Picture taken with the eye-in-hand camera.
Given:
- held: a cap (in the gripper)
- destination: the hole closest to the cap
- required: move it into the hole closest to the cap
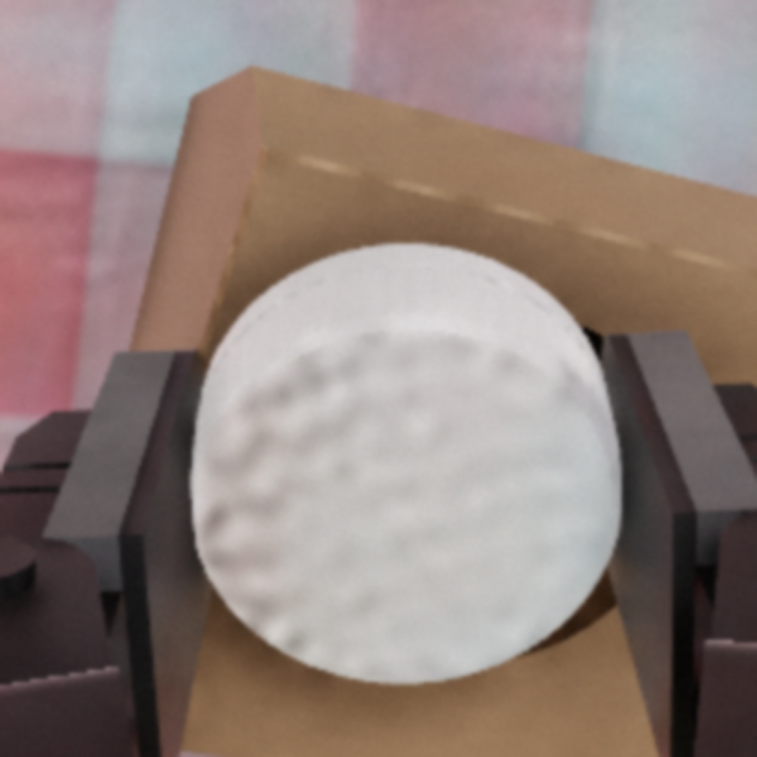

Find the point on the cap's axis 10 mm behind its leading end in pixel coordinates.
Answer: (407, 490)

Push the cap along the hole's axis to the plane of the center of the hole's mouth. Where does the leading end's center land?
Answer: (398, 398)

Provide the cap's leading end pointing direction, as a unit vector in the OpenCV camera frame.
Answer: [-0.06, -0.41, 0.91]

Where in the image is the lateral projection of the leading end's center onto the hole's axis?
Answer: (488, 526)

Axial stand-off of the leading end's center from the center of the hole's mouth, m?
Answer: 0.0053 m

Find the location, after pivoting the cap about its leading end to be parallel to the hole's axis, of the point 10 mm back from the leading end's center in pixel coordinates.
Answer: (419, 490)

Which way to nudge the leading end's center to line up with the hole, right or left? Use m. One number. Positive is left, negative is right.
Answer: -0.0049

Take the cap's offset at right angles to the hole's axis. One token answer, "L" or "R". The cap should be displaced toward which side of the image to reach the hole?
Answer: R

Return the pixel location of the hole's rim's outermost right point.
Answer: (679, 441)

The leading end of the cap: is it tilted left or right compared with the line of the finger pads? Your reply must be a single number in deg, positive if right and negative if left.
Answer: 0

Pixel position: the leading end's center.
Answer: (405, 428)

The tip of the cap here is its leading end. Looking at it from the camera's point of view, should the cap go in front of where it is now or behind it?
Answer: behind

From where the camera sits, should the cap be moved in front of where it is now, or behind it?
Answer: behind

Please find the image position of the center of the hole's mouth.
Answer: (479, 494)

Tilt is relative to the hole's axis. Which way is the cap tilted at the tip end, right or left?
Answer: Right
